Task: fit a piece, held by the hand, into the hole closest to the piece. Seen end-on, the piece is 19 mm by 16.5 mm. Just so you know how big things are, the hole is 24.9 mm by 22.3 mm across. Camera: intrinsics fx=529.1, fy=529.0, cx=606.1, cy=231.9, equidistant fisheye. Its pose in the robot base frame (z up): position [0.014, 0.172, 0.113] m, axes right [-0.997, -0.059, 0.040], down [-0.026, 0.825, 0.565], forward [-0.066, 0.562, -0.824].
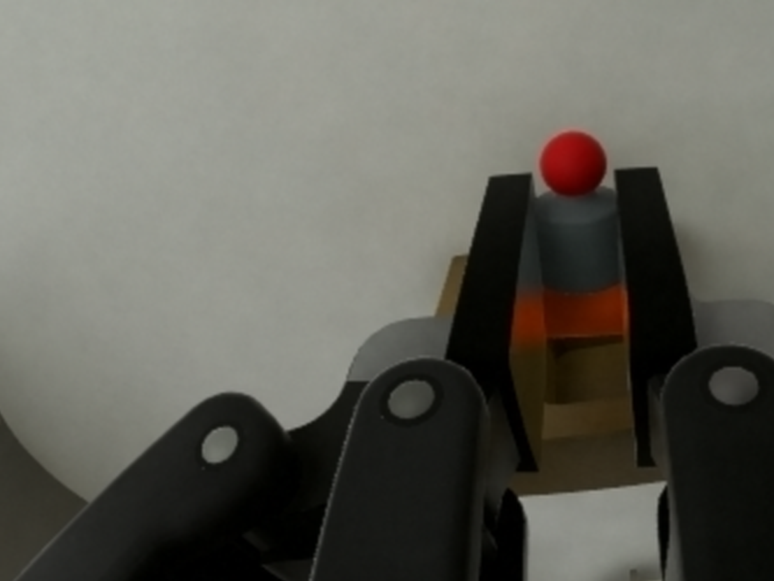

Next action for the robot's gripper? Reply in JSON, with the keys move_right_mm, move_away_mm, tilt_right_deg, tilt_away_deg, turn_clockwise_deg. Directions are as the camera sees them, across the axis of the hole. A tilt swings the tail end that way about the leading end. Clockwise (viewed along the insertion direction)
{"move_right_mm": -0.7, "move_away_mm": 5.3, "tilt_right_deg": -8, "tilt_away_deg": -5, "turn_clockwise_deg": 0}
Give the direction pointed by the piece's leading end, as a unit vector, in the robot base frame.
[-0.11, 0.99, 0.11]
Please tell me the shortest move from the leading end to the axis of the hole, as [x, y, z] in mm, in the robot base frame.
[1.6, 0.4, -5.0]
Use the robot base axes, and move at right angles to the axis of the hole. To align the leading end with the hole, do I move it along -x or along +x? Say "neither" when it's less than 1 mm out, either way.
+x
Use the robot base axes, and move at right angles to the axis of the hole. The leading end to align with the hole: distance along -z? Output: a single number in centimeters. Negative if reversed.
0.5
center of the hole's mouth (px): (594, 350)
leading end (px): (586, 308)
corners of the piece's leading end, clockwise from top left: (545, 281), (628, 276), (634, 339), (536, 344)
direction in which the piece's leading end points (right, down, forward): [0.06, 0.88, 0.47]
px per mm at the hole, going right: 5.1
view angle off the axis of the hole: 44 deg
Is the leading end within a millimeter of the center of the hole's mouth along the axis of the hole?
no
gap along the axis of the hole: 1.6 cm
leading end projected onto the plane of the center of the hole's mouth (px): (603, 368)
